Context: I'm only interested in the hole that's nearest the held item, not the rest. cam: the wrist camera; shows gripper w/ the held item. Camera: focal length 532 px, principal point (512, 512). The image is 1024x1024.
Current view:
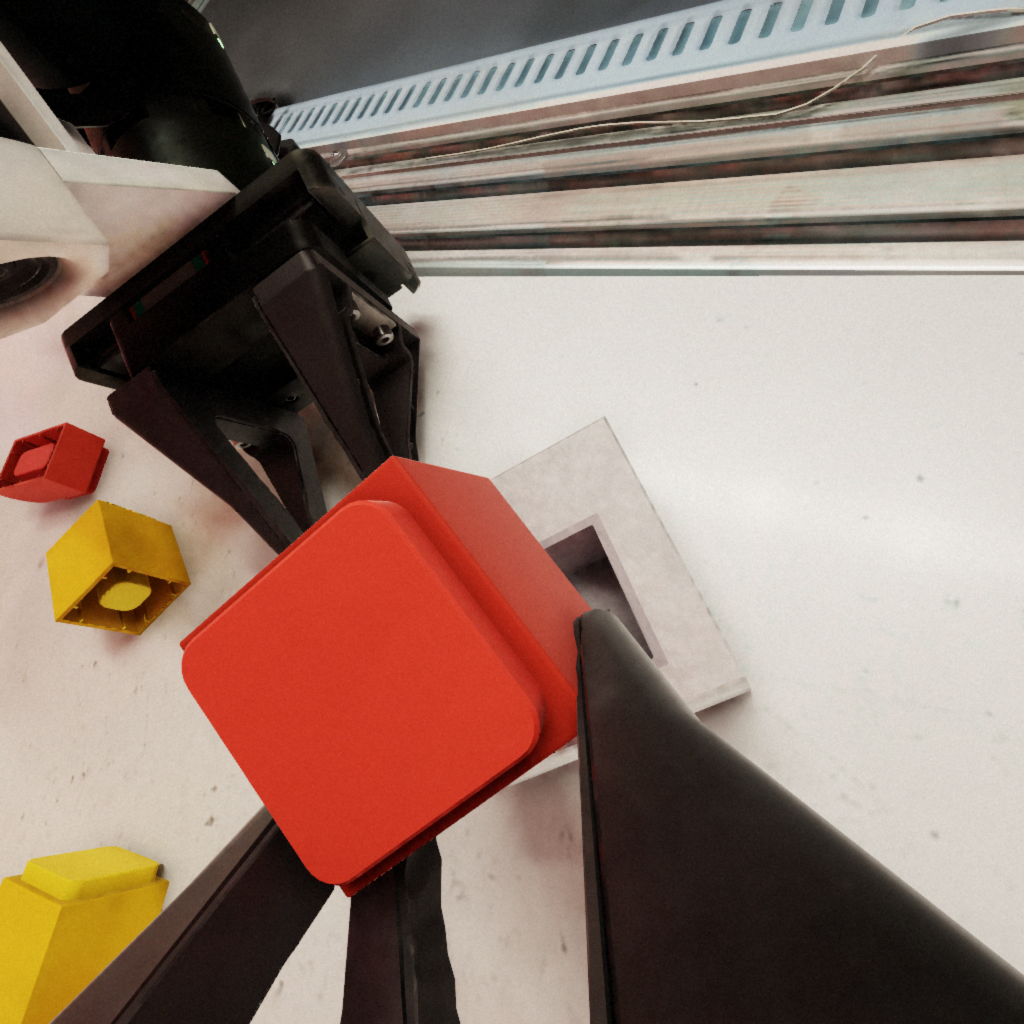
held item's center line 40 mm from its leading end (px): (360, 685)
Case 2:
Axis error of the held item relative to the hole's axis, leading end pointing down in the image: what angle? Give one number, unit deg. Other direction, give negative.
-15
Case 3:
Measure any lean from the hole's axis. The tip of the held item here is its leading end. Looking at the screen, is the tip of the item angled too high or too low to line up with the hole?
Too high
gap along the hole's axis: 34.0 mm
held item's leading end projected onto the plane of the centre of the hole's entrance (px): (545, 639)
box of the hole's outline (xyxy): [474, 524, 653, 717]
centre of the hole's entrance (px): (555, 617)
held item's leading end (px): (473, 608)
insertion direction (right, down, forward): [0.41, 0.36, 0.84]
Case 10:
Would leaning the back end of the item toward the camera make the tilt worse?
Yes
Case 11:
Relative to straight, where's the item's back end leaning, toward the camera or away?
It's leaning toward the camera.
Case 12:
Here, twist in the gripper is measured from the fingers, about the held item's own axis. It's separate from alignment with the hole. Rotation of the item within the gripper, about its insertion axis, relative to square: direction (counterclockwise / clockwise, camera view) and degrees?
counterclockwise, 13°
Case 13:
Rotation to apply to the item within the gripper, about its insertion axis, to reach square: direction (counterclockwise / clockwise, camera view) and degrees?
clockwise, 13°
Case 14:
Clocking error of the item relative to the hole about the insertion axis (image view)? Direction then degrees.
CCW 12 deg
